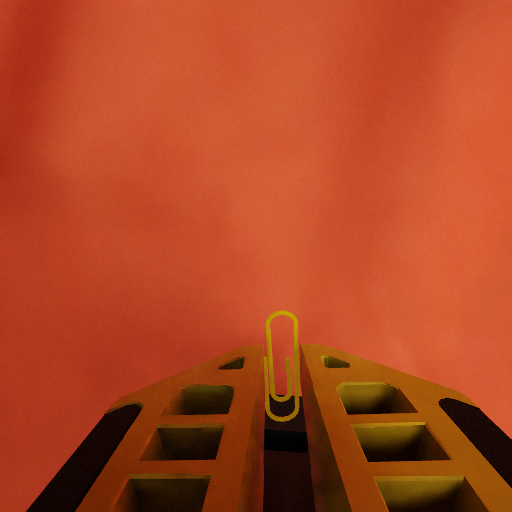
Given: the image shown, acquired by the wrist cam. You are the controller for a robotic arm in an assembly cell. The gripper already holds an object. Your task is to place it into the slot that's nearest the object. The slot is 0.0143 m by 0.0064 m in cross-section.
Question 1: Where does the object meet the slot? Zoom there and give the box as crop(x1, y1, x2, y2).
crop(180, 320, 370, 510)
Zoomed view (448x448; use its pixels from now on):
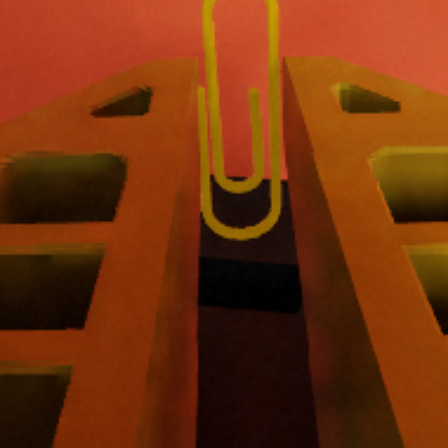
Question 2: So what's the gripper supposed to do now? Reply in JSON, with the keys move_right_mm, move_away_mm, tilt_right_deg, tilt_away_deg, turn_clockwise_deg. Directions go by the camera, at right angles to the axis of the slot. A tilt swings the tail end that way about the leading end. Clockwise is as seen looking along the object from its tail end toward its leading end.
{"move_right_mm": 0.0, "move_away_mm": 1.9, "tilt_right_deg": 0, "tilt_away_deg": -8, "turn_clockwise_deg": 9}
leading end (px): (242, 237)
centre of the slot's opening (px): (245, 284)
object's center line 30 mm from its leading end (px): (231, 19)
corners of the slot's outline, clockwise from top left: (191, 256), (304, 265), (303, 315), (184, 304)
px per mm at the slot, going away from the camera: 7.7
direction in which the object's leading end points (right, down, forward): [0.07, 0.91, 0.41]
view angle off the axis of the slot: 31.6 degrees
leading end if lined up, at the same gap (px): (242, 222)
